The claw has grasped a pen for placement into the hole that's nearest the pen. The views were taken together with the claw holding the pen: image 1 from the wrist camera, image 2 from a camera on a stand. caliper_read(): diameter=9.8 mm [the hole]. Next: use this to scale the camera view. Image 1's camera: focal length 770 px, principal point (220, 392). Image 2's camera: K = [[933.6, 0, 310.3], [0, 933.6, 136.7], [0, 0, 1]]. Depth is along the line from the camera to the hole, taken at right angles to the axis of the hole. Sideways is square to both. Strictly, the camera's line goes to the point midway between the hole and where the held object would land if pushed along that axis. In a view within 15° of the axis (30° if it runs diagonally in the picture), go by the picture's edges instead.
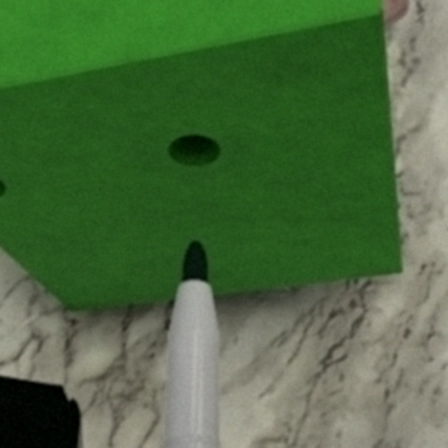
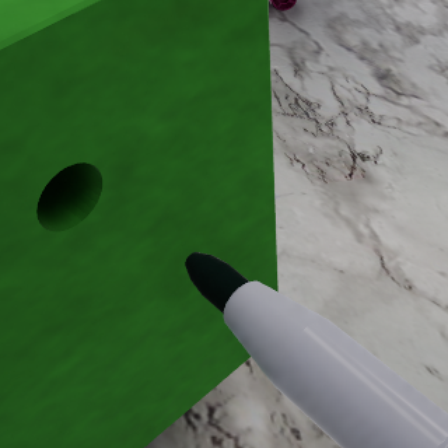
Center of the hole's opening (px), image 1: (194, 151)
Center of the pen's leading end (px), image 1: (195, 240)
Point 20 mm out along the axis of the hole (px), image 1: (193, 246)
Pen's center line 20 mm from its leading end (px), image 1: (193, 349)
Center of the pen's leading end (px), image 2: (188, 256)
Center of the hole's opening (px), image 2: (70, 197)
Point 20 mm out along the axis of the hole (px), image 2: (176, 282)
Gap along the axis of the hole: 20.8 mm
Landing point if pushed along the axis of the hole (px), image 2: (75, 169)
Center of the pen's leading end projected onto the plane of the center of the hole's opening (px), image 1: (196, 137)
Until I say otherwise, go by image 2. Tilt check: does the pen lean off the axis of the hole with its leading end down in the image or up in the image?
Up
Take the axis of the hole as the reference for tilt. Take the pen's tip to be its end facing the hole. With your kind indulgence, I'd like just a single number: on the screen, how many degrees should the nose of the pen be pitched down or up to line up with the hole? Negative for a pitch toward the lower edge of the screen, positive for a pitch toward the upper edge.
-2°
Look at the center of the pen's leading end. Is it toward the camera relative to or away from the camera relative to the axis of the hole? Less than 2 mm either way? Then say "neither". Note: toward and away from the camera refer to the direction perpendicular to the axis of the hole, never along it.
Toward
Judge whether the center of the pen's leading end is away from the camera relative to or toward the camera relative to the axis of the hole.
Toward
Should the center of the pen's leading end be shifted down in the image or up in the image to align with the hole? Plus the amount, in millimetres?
Down, 3.0 mm
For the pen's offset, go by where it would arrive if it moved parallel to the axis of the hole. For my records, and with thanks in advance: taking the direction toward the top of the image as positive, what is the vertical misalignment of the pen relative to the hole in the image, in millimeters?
+3.0 mm
